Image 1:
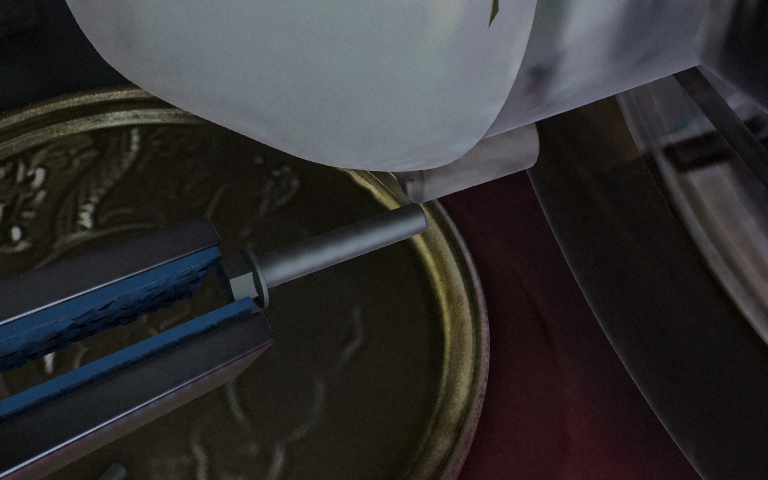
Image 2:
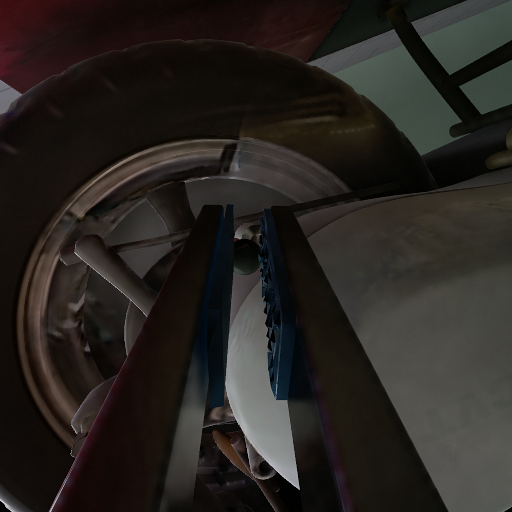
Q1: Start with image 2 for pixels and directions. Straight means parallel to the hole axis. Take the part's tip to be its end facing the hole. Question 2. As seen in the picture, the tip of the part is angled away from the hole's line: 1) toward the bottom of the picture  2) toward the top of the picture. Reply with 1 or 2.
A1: 2
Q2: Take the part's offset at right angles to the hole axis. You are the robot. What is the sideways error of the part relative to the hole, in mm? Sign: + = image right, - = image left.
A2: -10.6 mm
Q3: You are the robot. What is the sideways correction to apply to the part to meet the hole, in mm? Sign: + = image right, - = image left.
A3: +10.6 mm
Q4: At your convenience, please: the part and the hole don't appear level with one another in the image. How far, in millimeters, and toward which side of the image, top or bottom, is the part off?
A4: Toward the bottom, 1.0 mm
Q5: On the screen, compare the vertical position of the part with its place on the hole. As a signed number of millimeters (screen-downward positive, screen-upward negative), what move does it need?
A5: -1.0 mm
